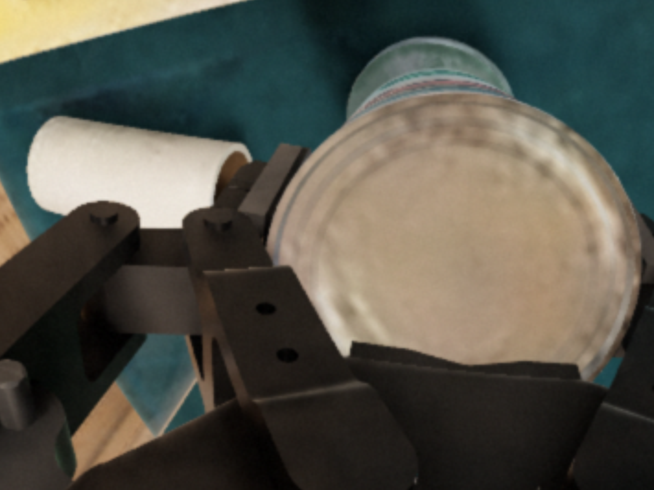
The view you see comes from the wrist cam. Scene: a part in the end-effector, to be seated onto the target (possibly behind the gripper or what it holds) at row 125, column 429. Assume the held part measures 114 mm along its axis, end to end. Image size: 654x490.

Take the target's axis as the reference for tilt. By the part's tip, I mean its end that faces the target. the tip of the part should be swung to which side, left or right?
right

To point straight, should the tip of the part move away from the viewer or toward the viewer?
toward

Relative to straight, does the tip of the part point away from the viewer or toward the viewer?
away

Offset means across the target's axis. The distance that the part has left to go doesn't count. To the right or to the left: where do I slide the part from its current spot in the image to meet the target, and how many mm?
To the left, 7.0 mm

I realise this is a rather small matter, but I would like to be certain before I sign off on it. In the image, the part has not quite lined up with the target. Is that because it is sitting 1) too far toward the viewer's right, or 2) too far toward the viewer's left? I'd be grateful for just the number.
1
